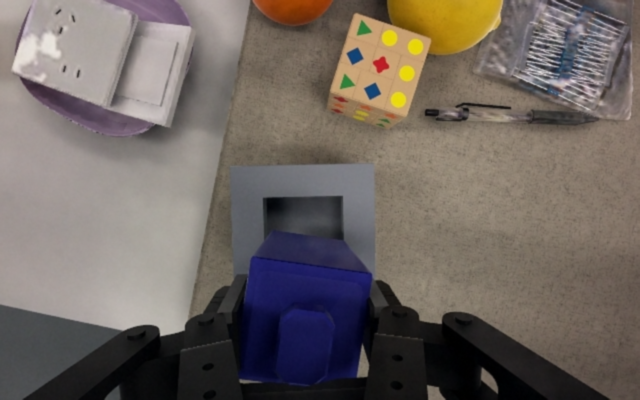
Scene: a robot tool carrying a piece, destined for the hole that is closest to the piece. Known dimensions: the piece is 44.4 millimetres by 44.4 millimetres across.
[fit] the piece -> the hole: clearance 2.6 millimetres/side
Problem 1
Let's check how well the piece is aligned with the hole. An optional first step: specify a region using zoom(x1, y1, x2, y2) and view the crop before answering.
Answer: zoom(140, 120, 420, 400)
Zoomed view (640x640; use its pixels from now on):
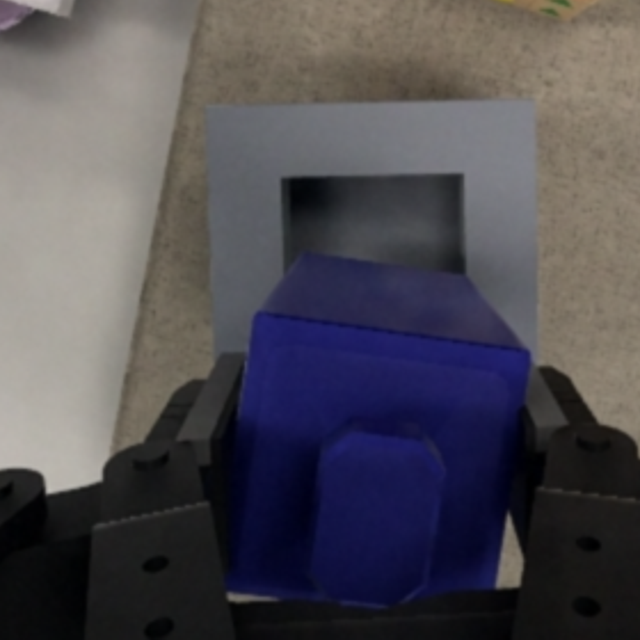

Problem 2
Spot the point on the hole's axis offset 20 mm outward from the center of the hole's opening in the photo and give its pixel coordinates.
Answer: (372, 279)

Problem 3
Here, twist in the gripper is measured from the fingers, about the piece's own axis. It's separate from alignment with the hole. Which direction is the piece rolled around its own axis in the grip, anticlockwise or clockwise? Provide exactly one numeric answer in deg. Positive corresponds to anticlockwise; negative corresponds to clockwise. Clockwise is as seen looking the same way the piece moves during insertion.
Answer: -10

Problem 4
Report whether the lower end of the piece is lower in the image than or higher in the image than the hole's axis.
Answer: Lower

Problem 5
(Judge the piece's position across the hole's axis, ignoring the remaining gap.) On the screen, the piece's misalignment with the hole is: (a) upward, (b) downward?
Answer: (b) downward

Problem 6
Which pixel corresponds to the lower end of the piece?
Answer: (372, 347)

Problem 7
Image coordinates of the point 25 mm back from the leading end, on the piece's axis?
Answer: (372, 375)

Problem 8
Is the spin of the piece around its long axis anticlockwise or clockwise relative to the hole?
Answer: Clockwise

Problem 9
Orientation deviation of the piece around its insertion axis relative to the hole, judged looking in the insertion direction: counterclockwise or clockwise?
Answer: clockwise

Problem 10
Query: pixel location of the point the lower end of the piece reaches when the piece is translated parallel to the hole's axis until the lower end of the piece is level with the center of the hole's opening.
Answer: (373, 338)

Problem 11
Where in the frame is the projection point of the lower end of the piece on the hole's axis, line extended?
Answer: (373, 272)

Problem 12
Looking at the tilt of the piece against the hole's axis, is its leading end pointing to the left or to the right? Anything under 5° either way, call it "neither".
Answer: neither

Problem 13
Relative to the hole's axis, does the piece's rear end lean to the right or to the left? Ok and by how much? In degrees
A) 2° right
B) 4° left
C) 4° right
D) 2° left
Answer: A

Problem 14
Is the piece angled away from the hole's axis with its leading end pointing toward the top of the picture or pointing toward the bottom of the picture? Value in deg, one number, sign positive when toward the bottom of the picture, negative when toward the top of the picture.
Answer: +1

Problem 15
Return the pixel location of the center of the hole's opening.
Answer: (374, 266)

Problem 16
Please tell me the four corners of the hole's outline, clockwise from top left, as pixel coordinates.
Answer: (279, 176), (464, 172), (468, 354), (285, 359)

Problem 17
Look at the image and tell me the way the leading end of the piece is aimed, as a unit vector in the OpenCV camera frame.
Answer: [-0.05, -0.03, 1.00]
